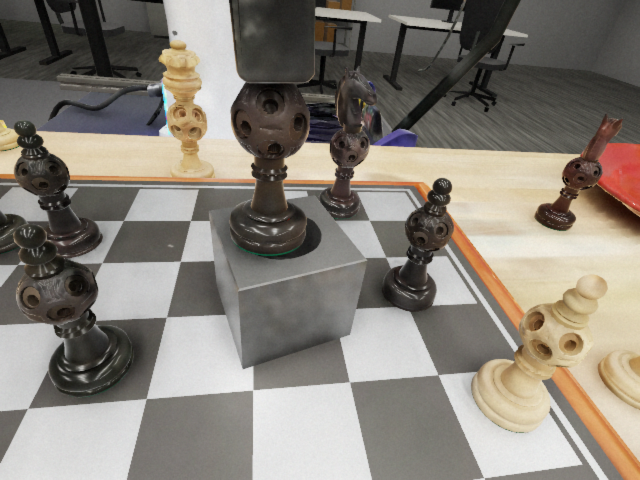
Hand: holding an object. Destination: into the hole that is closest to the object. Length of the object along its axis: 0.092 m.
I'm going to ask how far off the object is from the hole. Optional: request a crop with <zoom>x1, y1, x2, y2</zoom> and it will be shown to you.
<zoom>120, 90, 370, 340</zoom>
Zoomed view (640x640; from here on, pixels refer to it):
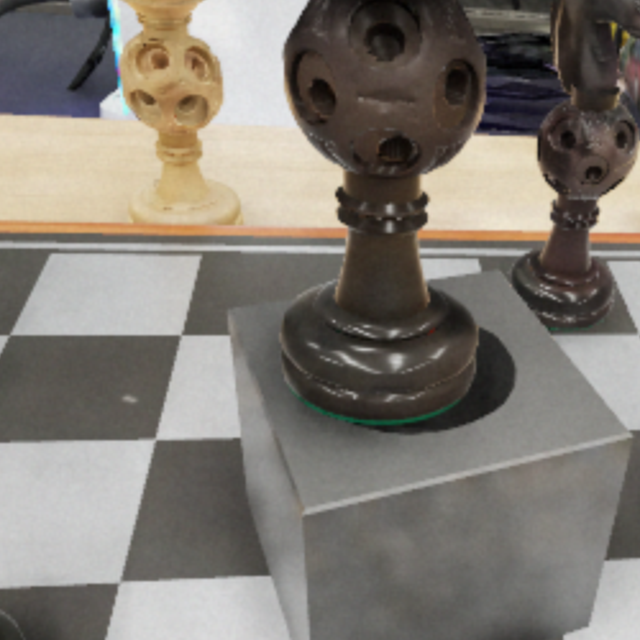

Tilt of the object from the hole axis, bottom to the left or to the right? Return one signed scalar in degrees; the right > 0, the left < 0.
-1

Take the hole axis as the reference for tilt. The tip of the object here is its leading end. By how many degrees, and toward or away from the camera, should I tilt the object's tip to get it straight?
6 degrees, away from the camera.

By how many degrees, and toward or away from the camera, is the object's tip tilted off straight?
6 degrees, toward the camera.

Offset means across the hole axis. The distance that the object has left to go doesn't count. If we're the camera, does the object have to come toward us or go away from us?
away from us

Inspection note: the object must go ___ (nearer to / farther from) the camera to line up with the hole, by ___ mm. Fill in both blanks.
Farther from, 4.1 mm
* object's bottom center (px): (378, 375)
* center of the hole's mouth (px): (410, 365)
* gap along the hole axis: 0.9 mm
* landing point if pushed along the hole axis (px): (378, 380)
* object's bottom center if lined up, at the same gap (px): (410, 360)
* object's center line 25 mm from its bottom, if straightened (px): (380, 232)
